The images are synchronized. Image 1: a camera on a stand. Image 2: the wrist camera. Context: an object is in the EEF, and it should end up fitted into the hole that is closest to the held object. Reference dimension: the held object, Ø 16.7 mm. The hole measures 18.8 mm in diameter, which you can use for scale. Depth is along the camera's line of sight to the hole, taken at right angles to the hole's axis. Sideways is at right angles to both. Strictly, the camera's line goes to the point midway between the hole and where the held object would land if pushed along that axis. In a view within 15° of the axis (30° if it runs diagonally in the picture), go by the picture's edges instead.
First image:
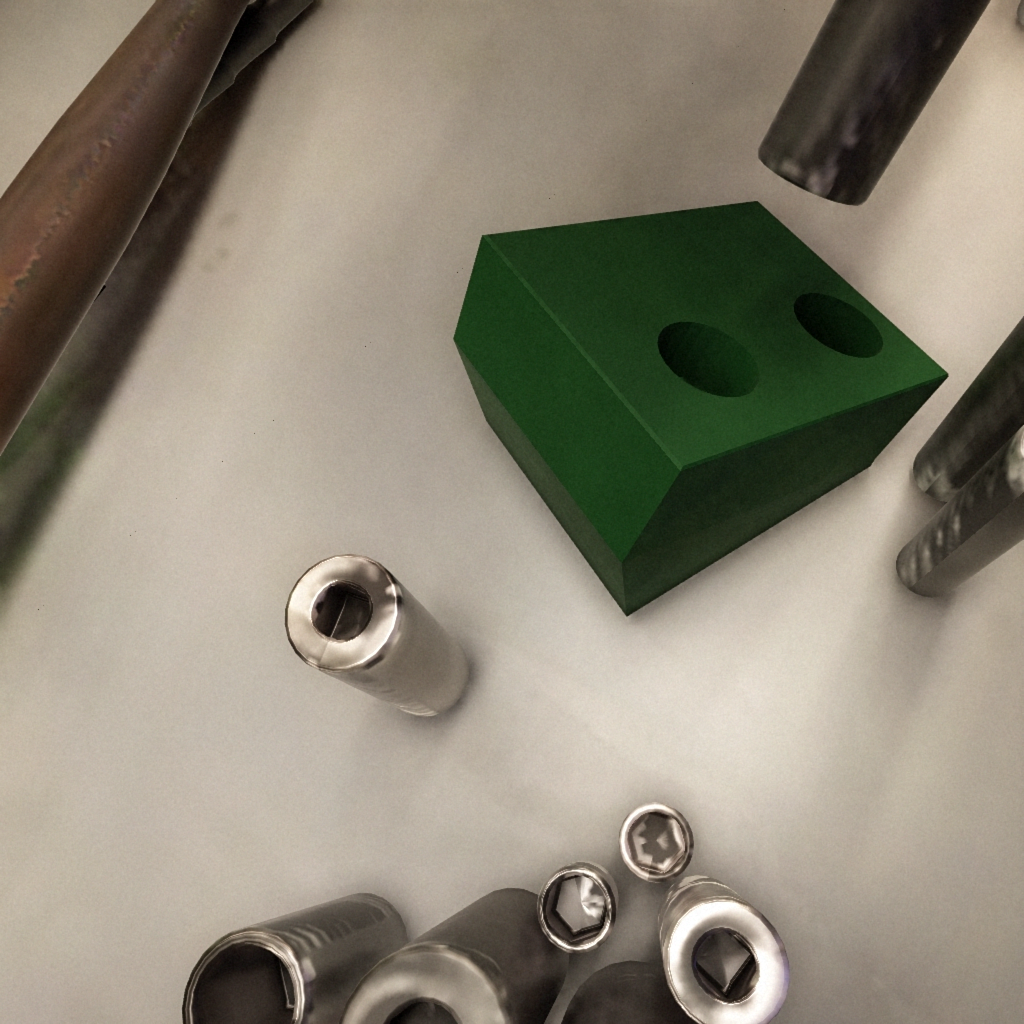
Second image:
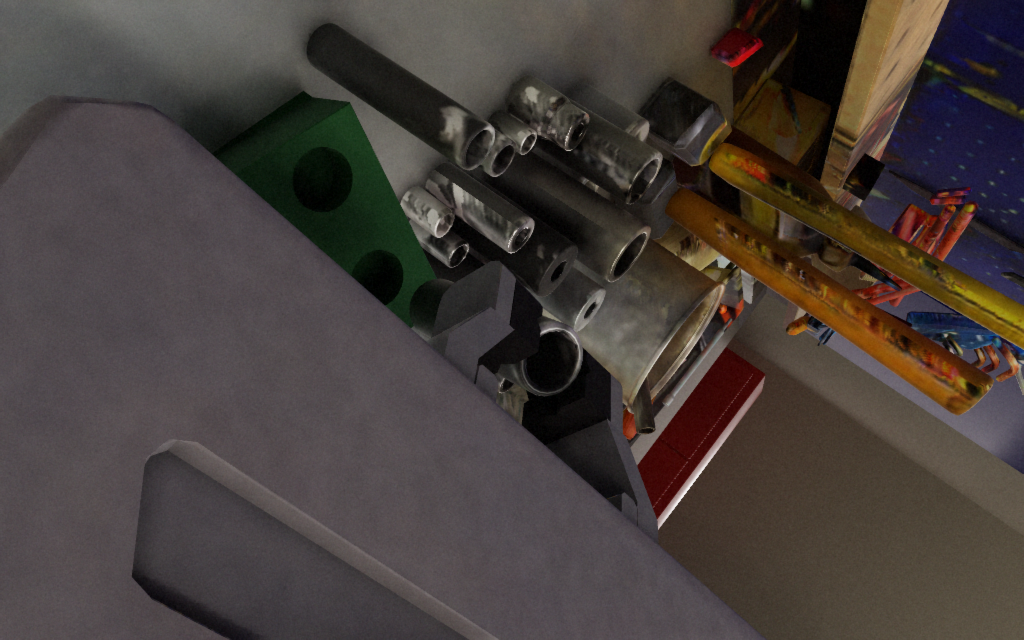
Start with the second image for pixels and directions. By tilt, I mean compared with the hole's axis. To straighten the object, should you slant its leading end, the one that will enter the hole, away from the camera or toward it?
toward
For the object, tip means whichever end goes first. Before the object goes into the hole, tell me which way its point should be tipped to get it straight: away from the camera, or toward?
Toward
